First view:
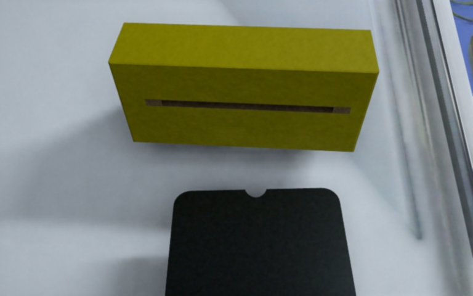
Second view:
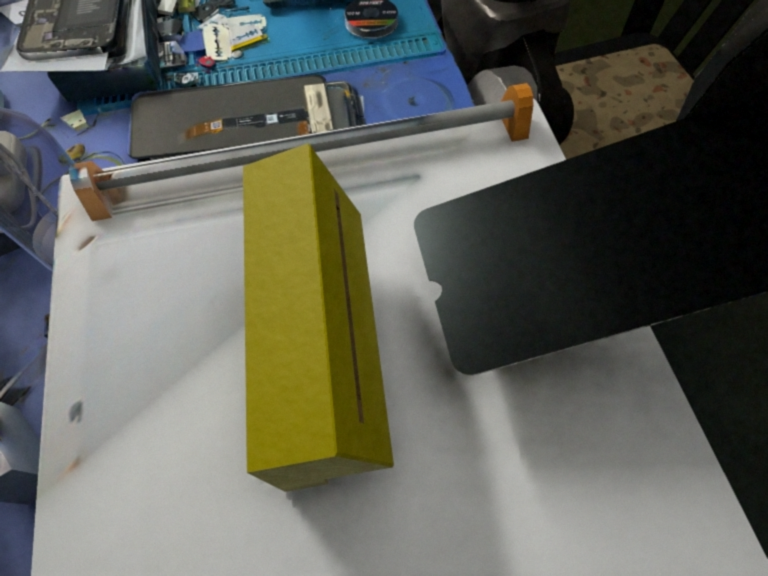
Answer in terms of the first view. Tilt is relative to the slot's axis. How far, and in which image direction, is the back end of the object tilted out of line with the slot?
5° to the right
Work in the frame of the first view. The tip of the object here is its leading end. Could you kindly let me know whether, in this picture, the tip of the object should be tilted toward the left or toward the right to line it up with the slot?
The tip should be tilted toward the right.
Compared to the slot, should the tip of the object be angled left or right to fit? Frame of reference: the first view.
Right.
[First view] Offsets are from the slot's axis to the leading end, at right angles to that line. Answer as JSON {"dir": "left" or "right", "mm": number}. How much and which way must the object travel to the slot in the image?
{"dir": "left", "mm": 6}
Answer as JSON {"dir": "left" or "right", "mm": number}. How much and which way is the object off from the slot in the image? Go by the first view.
{"dir": "right", "mm": 6}
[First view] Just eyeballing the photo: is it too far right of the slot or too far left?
It's too far right.
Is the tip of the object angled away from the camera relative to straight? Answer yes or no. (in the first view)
no
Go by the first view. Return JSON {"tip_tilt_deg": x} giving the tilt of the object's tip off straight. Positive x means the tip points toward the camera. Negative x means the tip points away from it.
{"tip_tilt_deg": 2}
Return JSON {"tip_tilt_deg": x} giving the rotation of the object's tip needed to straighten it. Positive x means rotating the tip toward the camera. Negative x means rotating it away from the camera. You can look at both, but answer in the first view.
{"tip_tilt_deg": -2}
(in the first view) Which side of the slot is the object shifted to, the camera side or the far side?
The far side, 28 mm.
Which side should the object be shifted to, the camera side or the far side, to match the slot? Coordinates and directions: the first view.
The camera side, 28 mm.
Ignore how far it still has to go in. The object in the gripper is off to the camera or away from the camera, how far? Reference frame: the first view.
Away from the camera, 28 mm.
